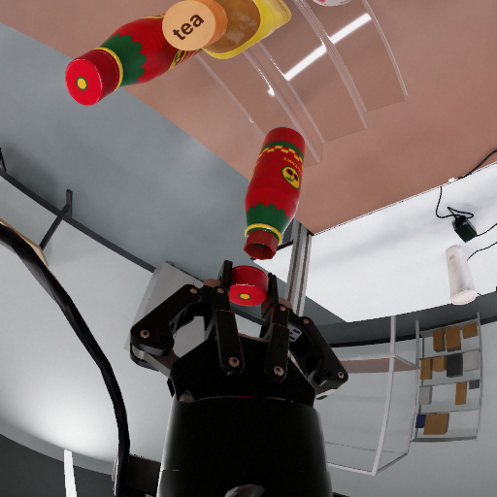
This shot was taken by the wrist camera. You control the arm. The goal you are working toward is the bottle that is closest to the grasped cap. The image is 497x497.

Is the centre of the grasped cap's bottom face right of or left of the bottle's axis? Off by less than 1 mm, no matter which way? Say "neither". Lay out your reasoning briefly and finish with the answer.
Leading end at (247, 277), bottle at (259, 251)
Gap along the axis ≈ 27.9 mm
Pushed straight on, it lands at (254, 250)
Its miss has a component of 5.1 px left
Scale that way ≈ 1.1 px/mm
Offset = 5.1 / 1.1 = 4.6 mm
=> left
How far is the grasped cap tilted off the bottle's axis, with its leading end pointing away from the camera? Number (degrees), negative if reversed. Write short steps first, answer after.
If it were straight, the grasped cap would be seen about 65° from end-on
It's seen about 55° from end-on
Its back end leans 65 - 55 = 10° closer to the camera, so its leading end points farther from the camera
=> +10
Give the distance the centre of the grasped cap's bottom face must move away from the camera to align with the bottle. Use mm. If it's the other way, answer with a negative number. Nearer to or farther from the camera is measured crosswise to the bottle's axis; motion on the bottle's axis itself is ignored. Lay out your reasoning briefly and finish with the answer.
Leading end at (247, 277), bottle at (259, 251)
Gap along the axis ≈ 27.9 mm
Pushed straight on, it lands at (254, 250)
Its miss has a component of 0.3 px farther from the camera
Scale that way ≈ 0.57 px/mm
Offset = 0.3 / 0.57 = 0.5 mm
=> -0.5
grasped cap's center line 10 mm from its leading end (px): (246, 287)
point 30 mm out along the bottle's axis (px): (252, 280)
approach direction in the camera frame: [0.23, -0.82, 0.52]
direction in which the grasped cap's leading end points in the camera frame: [0.11, -0.74, 0.66]
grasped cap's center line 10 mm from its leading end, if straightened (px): (244, 288)
